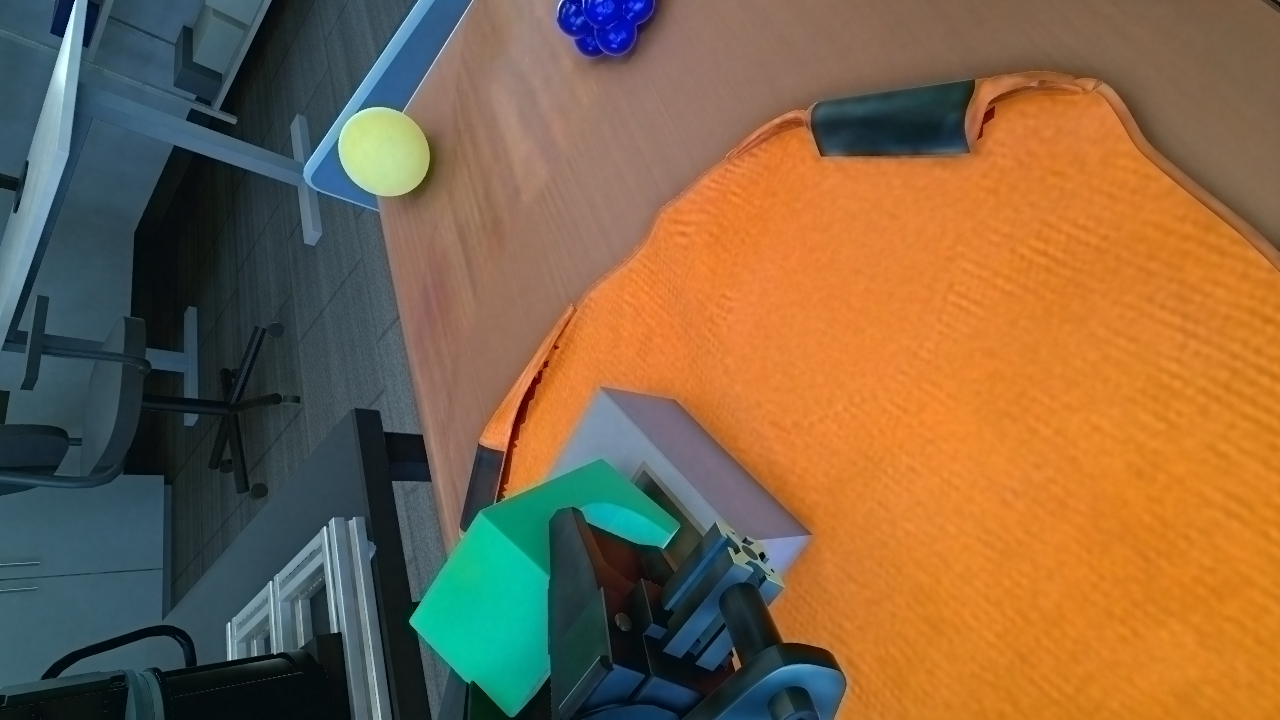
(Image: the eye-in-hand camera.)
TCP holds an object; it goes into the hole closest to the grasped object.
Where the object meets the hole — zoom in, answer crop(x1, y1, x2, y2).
crop(240, 180, 780, 720)
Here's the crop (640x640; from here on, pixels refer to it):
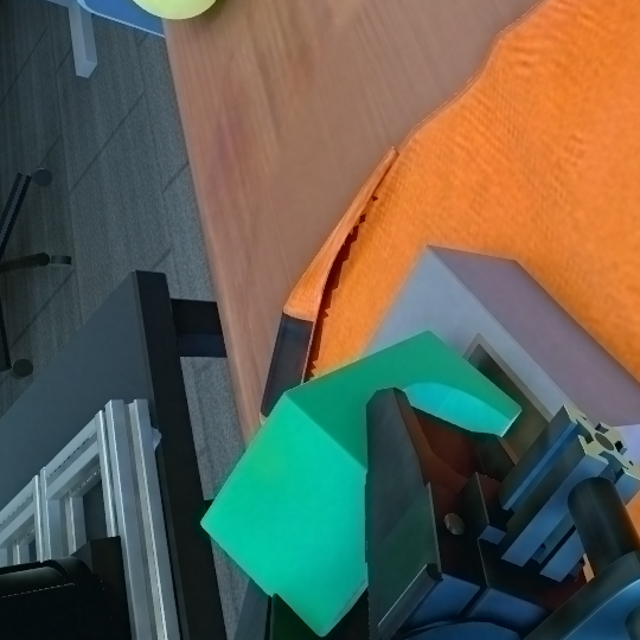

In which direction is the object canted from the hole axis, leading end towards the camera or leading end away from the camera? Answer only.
Away

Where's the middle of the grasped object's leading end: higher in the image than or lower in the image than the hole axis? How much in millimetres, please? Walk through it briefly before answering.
Leading end at (440, 416), hole at (481, 432)
Gap along the axis ≈ 10.0 mm
Pushed straight in, it lands at (468, 414)
Its miss has a component of 18.5 px up in the image
Scale that way ≈ 4.25 px/mm
Offset = 18.5 / 4.25 = 4.4 mm
Final answer: Higher, 4.4 mm

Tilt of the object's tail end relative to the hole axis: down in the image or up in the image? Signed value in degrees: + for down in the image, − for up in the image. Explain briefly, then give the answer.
Leading end at (440, 416)
50 mm back along its center line: (330, 495)
If it were straight, that would be at (257, 426)
The difference has a component of 73.1 px down in the image
At about 5.75 px/mm, that's 73.1 / 5.75 = 12.7 mm
Its tail end leans asin(12.7 / 50) = 15° that way, so its leading end points up in the image
Final answer: +15

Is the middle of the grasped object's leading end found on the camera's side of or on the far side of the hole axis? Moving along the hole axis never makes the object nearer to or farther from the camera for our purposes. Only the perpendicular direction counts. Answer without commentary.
Far side

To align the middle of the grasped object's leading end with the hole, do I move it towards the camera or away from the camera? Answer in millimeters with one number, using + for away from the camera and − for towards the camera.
-3.9

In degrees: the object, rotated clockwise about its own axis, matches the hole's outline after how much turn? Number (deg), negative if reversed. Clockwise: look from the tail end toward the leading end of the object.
-1

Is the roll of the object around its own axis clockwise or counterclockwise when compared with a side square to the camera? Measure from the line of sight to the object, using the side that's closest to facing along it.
Counterclockwise

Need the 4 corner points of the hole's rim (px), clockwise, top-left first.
(478, 342), (553, 428), (485, 526), (419, 435)

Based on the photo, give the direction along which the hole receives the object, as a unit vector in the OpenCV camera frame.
[0.66, 0.15, 0.74]

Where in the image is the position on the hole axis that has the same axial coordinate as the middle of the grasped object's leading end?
(453, 434)
